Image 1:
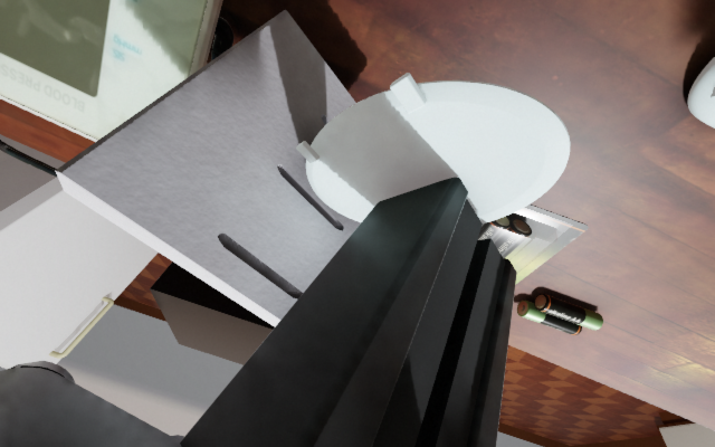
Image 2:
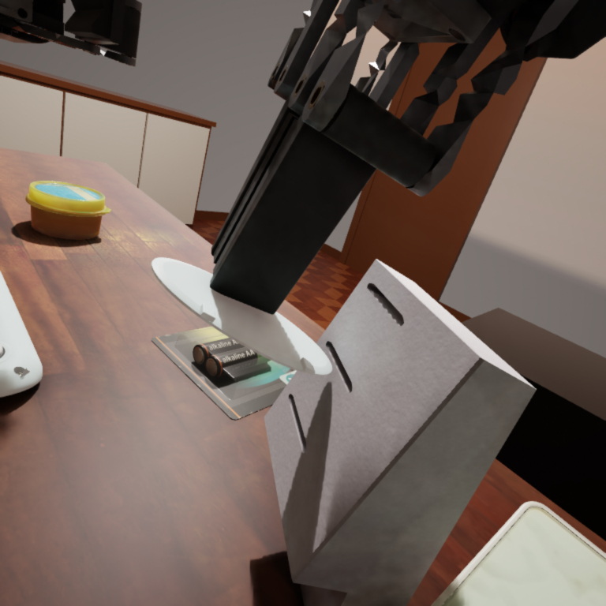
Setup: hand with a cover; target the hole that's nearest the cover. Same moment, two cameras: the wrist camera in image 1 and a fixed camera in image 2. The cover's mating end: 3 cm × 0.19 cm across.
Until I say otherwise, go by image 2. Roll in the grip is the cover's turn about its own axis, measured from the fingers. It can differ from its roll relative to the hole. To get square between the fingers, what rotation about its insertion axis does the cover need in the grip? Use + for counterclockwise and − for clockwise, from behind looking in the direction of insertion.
-6°
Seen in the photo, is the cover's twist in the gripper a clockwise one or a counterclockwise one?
It's a counterclockwise twist.
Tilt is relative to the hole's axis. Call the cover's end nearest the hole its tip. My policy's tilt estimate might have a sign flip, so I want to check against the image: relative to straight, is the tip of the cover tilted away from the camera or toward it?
The tip is tilted away from the camera.
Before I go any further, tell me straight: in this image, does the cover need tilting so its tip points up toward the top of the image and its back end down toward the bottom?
Yes
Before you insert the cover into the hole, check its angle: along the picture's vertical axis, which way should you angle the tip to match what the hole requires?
Up
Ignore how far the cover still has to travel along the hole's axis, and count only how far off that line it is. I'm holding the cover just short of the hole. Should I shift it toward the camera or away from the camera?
I should shift it toward the camera.
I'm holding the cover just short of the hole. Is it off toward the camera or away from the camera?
It's off away from the camera.
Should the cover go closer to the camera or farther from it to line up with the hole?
Closer
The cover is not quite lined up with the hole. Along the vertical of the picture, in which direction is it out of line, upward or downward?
Downward
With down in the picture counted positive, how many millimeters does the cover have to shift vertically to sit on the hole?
-0.9 mm
